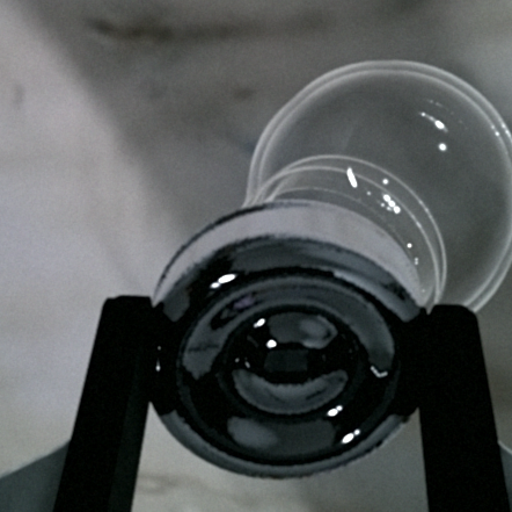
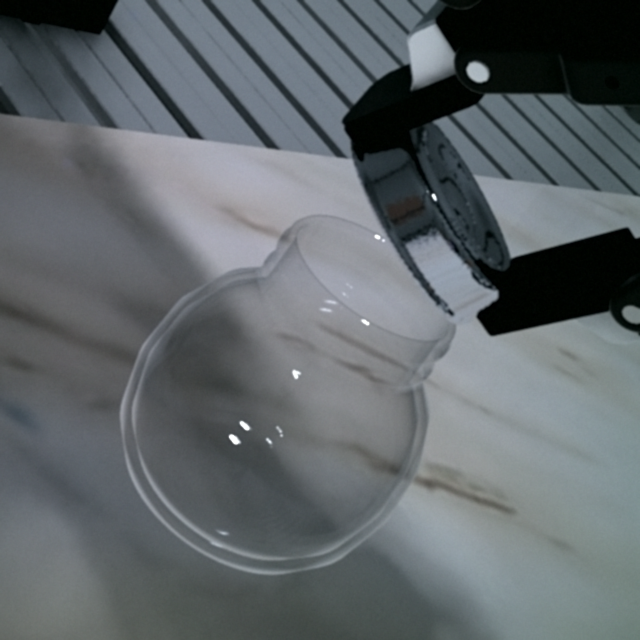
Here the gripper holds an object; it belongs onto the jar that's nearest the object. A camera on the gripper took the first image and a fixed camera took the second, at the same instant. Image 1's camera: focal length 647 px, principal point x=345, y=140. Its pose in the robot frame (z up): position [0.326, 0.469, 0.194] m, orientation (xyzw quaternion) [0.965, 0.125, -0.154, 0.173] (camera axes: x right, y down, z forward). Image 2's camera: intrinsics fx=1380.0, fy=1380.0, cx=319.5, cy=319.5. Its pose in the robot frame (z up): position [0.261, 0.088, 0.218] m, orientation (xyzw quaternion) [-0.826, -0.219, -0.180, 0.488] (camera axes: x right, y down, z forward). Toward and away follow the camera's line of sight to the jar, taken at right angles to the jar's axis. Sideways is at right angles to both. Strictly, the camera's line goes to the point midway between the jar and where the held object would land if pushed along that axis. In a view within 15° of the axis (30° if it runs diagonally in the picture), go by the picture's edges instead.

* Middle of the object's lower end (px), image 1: x=290, y=322
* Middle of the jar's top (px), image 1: x=321, y=282
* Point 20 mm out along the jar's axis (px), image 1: x=282, y=334
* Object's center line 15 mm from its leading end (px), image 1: x=291, y=374
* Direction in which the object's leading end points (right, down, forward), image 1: [-0.10, -0.33, 0.94]
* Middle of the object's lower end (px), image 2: x=410, y=227
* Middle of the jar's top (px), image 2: x=375, y=277
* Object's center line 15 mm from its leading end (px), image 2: x=465, y=195
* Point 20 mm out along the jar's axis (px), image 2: x=421, y=214
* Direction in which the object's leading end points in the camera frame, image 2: [-0.83, 0.46, 0.32]
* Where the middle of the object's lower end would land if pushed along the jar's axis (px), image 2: x=375, y=277
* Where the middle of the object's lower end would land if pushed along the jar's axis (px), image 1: x=320, y=282
